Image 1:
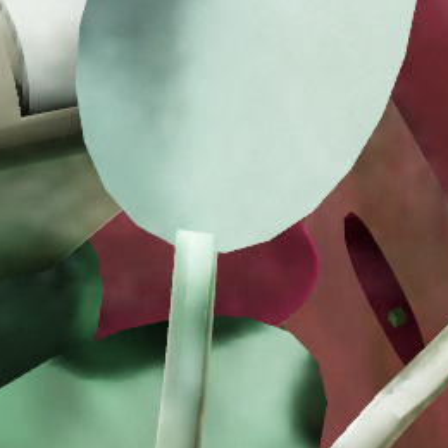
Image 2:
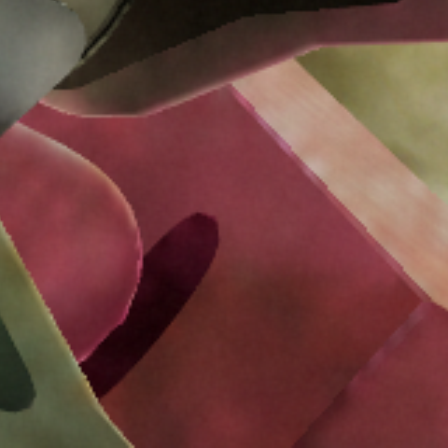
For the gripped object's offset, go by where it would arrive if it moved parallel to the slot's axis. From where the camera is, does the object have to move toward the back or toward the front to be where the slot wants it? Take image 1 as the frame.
back
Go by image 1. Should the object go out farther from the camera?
Yes
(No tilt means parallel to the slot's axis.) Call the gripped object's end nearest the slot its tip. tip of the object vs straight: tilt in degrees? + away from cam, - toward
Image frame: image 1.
-6°
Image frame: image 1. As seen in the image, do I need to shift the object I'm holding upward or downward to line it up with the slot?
downward
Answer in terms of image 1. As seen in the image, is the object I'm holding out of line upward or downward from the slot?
upward
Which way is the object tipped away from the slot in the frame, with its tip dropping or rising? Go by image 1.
rising
